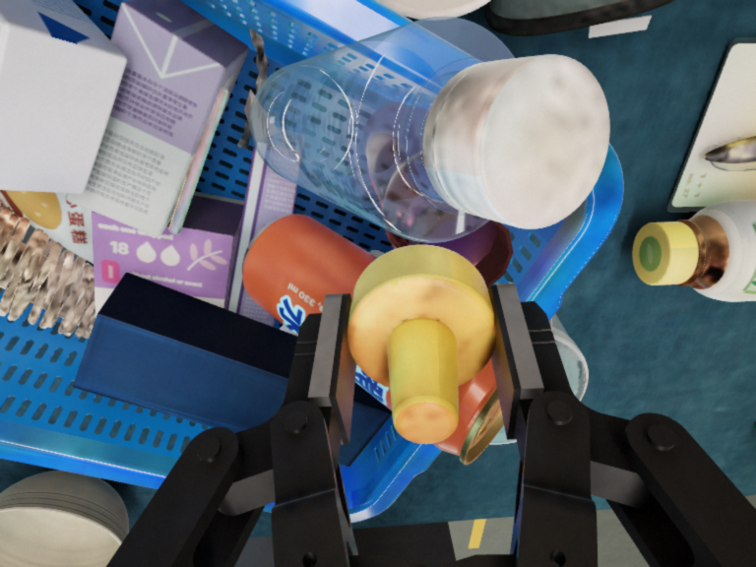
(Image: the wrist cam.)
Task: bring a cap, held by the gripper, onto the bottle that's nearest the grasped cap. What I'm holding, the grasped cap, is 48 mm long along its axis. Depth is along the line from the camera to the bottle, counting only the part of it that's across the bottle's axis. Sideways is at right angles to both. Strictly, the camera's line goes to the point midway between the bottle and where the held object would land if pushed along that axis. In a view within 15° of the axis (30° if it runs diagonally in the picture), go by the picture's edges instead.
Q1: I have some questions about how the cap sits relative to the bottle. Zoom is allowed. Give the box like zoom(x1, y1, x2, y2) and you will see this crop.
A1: zoom(250, 140, 580, 470)
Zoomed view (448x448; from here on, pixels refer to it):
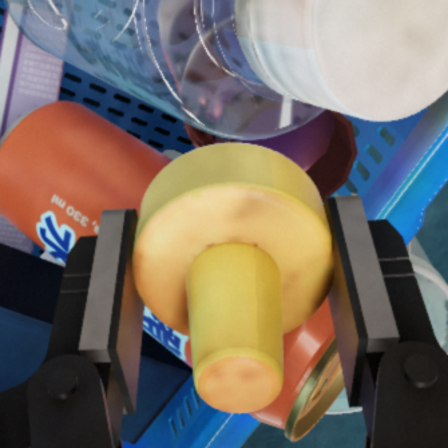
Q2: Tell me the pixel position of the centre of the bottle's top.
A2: (291, 159)
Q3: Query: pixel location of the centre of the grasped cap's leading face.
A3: (230, 220)
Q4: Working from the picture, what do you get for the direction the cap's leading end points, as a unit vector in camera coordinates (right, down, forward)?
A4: [0.04, -0.53, 0.84]
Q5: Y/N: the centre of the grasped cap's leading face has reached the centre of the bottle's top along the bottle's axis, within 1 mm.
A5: No
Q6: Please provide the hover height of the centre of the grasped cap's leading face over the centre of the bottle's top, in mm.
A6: 27 mm
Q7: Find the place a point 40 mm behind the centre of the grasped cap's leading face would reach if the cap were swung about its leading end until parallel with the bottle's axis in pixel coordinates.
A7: (265, 353)
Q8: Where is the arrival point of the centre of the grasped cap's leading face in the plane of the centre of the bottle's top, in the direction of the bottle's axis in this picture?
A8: (214, 160)
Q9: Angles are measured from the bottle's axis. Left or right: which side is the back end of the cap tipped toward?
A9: Left
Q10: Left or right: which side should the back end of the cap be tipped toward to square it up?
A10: Right
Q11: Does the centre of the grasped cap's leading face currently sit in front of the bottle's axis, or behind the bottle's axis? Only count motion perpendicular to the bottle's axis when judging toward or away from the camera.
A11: In front
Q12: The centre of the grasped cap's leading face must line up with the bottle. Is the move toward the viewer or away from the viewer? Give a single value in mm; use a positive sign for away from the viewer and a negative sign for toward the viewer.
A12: 8
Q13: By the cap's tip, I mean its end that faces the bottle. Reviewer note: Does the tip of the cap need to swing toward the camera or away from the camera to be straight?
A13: The tip needs to swing 3° toward the camera.
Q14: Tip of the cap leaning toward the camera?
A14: No
